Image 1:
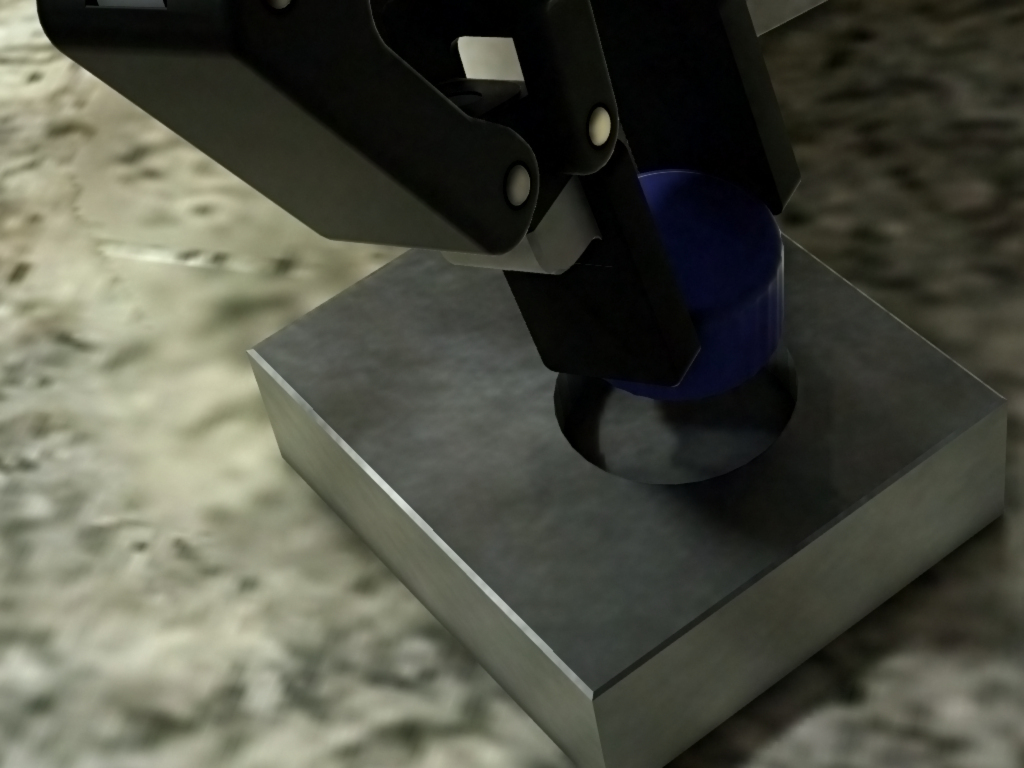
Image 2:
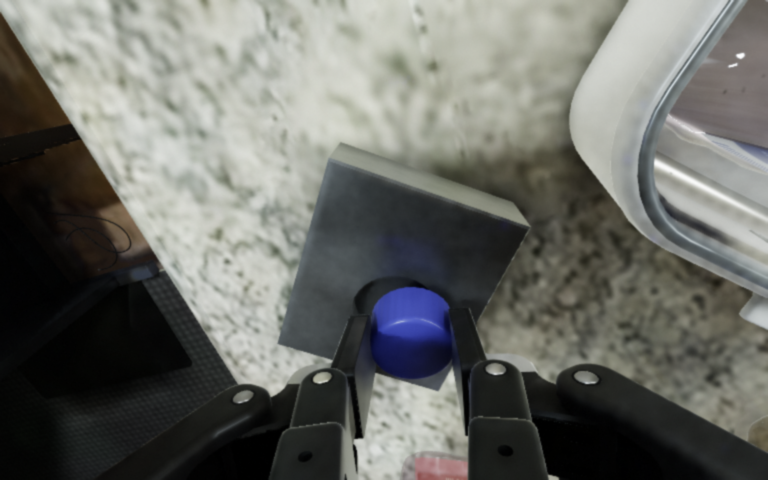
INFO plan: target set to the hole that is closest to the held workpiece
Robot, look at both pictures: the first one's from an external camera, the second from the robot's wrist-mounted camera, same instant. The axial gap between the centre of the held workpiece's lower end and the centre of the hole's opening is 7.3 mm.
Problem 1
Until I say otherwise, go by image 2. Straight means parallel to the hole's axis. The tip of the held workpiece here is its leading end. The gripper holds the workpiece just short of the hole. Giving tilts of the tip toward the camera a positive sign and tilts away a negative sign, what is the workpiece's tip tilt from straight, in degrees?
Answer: +5°
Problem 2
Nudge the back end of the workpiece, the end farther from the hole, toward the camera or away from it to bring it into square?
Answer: Toward the camera
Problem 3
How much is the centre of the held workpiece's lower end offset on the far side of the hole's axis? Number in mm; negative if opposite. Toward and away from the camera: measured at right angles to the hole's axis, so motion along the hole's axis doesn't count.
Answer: -3.0
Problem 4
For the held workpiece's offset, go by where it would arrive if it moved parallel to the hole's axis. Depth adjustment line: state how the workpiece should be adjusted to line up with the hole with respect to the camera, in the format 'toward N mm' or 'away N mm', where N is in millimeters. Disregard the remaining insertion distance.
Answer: away 3.0 mm
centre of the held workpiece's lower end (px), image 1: (676, 318)
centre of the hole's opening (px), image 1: (675, 389)
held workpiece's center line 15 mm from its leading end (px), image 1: (675, 247)
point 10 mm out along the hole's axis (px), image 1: (669, 342)
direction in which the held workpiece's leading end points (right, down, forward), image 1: [0.07, 0.64, 0.77]
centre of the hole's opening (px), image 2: (394, 313)
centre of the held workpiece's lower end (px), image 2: (411, 319)
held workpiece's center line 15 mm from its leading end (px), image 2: (412, 348)
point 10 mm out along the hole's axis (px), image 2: (394, 329)
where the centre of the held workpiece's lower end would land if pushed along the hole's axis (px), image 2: (411, 308)
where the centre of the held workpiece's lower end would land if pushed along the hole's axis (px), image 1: (680, 352)
